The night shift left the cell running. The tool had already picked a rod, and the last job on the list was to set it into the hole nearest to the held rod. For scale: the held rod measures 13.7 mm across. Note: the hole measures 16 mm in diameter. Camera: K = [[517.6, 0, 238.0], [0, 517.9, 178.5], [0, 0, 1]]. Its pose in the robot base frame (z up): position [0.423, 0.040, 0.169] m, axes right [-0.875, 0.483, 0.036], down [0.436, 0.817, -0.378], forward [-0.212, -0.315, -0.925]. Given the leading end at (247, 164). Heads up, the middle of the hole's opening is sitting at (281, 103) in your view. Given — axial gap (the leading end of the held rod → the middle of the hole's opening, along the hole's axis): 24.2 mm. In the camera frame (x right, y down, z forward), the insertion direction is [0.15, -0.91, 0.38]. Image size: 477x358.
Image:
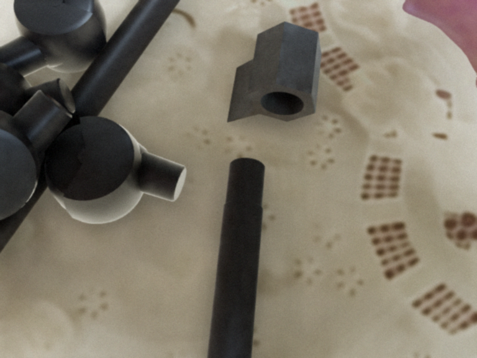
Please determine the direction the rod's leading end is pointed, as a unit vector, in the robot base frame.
[-0.56, -0.83, -0.01]
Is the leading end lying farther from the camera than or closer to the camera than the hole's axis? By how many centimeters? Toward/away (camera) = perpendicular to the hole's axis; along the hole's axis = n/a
0.47 cm farther
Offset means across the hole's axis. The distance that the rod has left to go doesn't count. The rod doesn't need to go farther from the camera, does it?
No, it doesn't.
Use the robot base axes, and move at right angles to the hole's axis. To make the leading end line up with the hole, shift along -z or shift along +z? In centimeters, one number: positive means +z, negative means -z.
0.48
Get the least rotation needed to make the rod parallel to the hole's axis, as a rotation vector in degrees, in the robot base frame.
[-1, 0, -3]
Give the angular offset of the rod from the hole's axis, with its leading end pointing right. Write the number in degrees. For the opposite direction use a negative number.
-3
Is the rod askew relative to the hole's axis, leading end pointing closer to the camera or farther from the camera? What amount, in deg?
1° farther
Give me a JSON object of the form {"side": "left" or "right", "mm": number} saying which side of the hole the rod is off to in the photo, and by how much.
{"side": "left", "mm": 9.2}
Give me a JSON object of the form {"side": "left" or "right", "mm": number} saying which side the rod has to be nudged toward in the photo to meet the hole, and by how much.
{"side": "right", "mm": 9.2}
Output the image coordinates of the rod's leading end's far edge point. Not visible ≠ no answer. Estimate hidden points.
(246, 172)
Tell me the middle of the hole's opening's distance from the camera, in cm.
19.3 cm
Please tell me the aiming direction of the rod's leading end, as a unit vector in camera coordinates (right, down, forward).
[0.09, -0.92, 0.39]
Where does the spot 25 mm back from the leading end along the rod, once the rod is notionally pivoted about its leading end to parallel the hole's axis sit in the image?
(237, 231)
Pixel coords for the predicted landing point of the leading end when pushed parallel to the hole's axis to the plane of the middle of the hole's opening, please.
(256, 106)
